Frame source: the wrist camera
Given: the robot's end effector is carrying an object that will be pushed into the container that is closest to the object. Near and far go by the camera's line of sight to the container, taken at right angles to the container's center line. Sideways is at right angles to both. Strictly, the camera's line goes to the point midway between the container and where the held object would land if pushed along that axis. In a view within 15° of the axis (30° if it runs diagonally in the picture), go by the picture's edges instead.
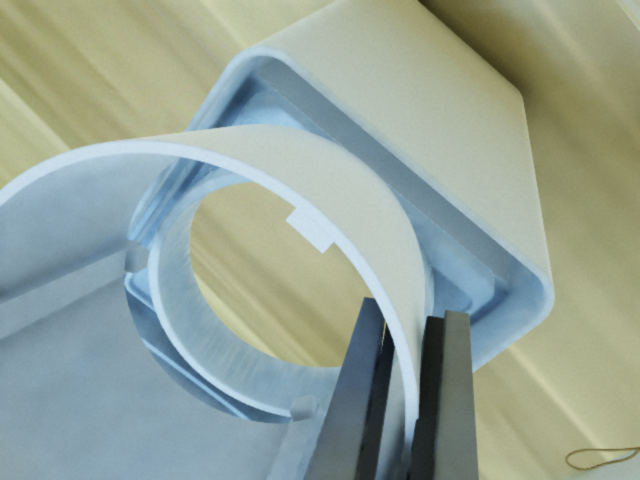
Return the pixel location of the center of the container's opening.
(287, 305)
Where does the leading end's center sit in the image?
(263, 285)
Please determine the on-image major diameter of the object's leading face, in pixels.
318
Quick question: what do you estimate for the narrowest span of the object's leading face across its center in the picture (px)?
293
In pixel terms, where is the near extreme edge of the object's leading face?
(344, 148)
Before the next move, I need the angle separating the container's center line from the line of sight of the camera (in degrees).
38
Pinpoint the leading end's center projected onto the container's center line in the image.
(273, 332)
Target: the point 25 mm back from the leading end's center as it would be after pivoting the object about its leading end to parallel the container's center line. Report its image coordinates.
(227, 343)
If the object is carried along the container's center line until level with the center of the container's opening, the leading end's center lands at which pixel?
(279, 261)
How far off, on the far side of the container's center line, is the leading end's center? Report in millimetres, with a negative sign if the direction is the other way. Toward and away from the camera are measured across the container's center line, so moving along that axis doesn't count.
-12
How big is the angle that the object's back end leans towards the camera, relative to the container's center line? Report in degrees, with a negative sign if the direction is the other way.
15
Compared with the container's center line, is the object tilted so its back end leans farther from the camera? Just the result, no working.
no
